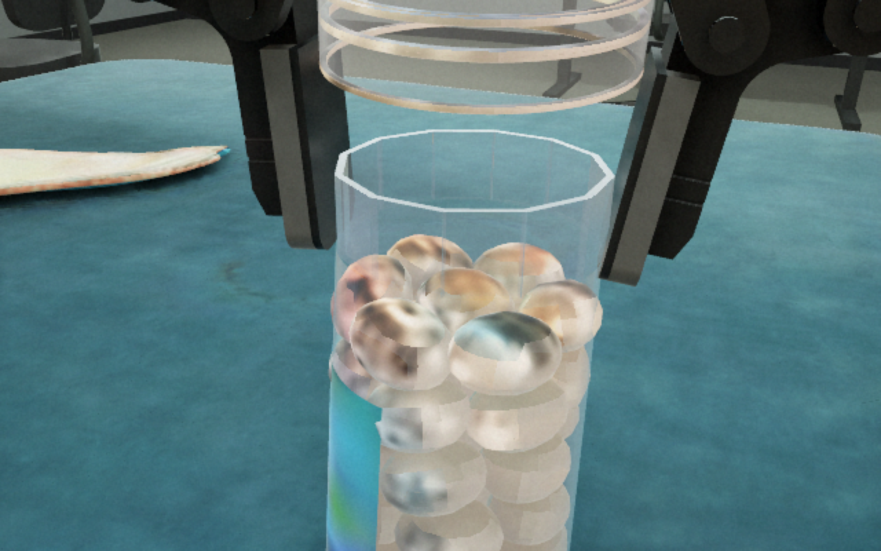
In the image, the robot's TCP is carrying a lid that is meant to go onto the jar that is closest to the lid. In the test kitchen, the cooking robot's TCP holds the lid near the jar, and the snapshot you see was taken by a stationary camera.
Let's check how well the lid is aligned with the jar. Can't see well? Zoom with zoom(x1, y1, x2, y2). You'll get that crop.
zoom(240, 0, 780, 540)
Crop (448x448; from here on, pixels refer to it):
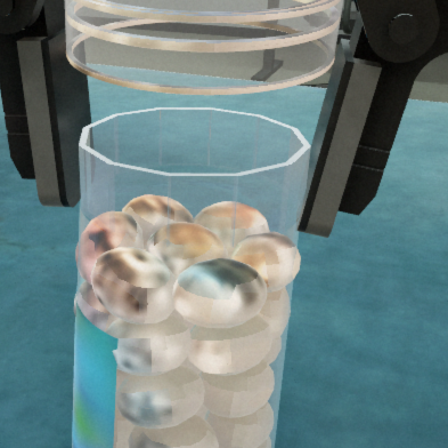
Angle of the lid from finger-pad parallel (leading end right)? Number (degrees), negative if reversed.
1
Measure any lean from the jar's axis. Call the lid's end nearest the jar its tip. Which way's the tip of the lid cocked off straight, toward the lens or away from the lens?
Away
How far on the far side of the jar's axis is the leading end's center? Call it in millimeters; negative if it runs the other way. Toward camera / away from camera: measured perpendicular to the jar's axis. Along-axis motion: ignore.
4.9
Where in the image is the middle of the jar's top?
(193, 136)
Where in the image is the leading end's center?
(199, 52)
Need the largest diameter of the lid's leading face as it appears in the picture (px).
268
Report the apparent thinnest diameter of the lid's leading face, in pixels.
75
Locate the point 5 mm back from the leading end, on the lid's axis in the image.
(199, 27)
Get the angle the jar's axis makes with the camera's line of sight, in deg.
73
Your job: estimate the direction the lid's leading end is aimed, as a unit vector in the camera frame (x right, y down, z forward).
[-0.01, 0.86, 0.51]
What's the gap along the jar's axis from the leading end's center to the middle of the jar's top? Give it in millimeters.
16.7 mm
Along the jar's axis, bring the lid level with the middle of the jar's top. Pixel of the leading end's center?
(196, 130)
